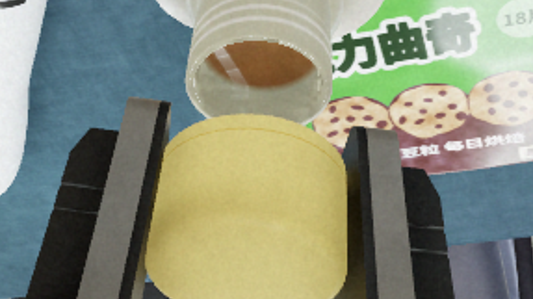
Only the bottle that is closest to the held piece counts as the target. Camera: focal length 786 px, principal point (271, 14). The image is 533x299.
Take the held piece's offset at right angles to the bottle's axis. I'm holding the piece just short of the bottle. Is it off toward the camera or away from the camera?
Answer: It's off away from the camera.
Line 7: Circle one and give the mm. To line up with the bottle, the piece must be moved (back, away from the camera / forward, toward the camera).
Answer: Forward, toward the camera, 5 mm
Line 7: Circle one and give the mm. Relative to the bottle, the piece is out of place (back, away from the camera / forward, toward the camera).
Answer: Back, away from the camera, 5 mm
